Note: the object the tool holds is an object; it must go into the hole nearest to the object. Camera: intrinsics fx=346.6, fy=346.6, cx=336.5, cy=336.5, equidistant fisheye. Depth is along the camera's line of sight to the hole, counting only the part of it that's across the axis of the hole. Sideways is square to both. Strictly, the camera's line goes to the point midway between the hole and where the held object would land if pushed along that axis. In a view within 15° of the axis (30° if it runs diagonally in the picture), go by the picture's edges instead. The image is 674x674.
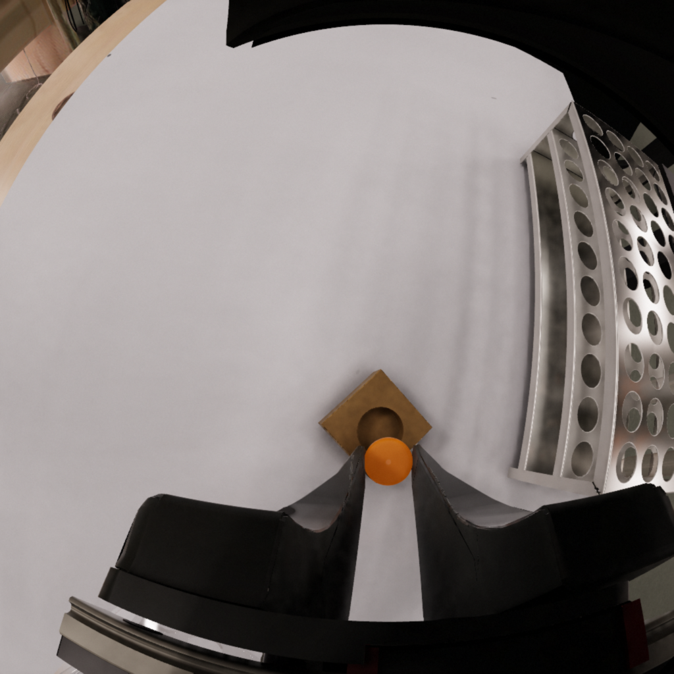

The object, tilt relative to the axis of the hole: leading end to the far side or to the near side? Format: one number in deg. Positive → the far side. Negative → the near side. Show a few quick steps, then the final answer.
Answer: Leading end at [388, 460]
10 mm back along its center line: [388, 461]
If it were straight, that would be at [394, 463]
The difference has a component of 6.3 px to the near side
At about 2.21 px/mm, that's 6.3 / 2.21 = 2.9 mm
Its tail end leans asin(2.9 / 10) = 17° that way, so its leading end points to the far side
=> 17

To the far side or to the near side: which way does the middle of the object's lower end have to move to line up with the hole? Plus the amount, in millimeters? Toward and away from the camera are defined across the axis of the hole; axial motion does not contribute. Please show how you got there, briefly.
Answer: Leading end at [388, 460], hole at [380, 430]
Gap along the axis ≈ 8.7 mm
Pushed straight in, it lands at [382, 457]
Its miss has a component of 11.0 px to the far side
Scale that way ≈ 2.0 px/mm
Offset = 11.0 / 2.0 = 5.5 mm
=> 5.5 mm to the near side

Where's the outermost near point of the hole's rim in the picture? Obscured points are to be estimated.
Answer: [358, 422]

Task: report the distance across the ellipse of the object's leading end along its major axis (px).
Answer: 47

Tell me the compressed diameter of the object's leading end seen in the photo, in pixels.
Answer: 45

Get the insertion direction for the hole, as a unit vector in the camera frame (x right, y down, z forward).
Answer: [-0.15, 0.20, 0.97]

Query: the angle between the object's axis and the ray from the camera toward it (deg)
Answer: 5
